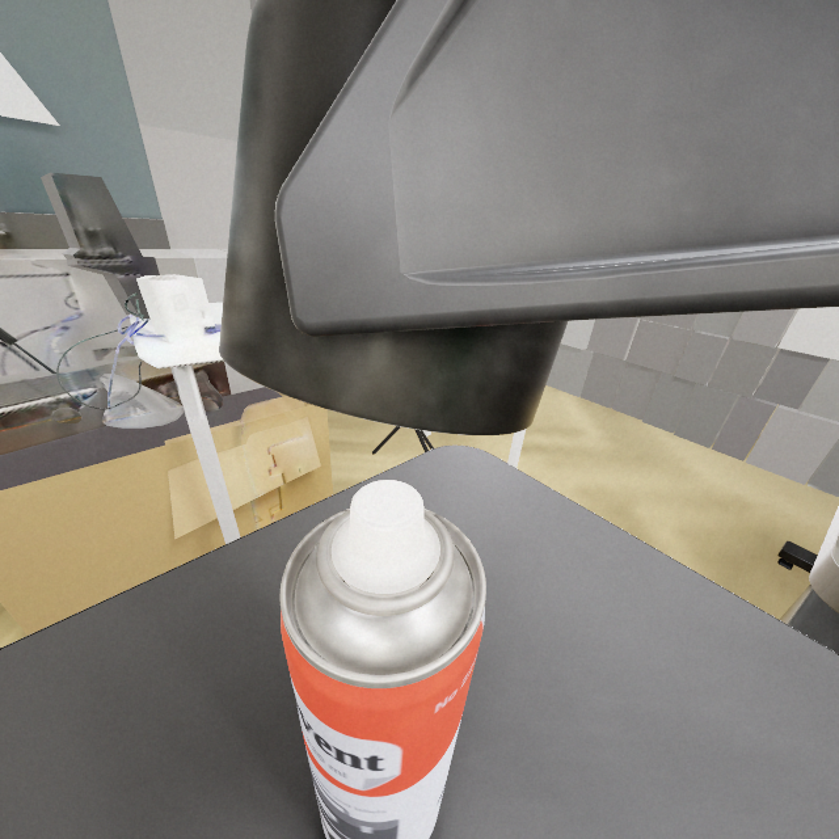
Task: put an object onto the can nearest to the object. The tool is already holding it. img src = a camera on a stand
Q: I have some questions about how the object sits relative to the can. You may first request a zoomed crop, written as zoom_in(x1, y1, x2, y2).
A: zoom_in(110, 220, 570, 680)
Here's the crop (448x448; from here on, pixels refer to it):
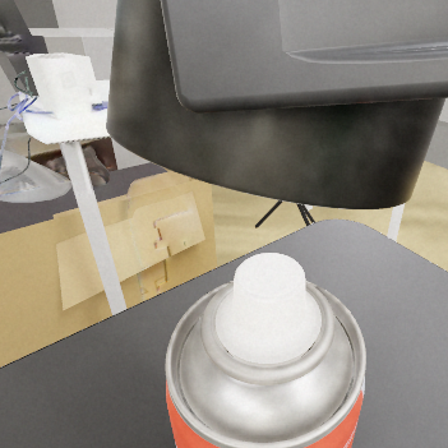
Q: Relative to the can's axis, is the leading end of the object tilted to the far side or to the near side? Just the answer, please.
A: Near side
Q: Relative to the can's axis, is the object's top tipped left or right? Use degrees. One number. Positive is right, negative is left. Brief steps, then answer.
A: Leading end at [269, 151]
10 mm back along its center line: [281, 96]
If it were straight, that would be at [270, 95]
The difference has a component of 11.5 px right
At about 5.87 px/mm, that's 11.5 / 5.87 = 2.0 mm
Its top leans asin(2.0 / 10) = 12° that way, so its leading end points left
Final answer: 12
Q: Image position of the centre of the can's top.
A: [270, 273]
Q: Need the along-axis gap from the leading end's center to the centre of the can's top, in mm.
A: 30.2 mm
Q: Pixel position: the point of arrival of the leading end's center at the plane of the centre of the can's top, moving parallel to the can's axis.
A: [267, 277]
